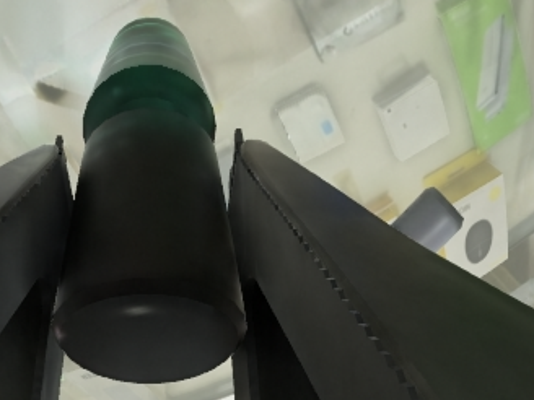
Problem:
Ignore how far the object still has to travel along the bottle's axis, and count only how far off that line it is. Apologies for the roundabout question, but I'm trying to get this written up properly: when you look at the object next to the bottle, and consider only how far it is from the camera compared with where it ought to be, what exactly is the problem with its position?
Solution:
It's too close to the camera
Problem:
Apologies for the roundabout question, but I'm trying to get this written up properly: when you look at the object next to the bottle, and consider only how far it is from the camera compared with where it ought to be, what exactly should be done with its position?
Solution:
Move it farther from the camera
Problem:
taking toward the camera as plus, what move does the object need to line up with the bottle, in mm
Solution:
-5 mm
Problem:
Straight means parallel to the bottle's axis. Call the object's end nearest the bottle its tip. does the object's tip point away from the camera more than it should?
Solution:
no
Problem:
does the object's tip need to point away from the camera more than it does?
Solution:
yes
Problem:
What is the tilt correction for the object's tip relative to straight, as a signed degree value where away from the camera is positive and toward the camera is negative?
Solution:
+11°
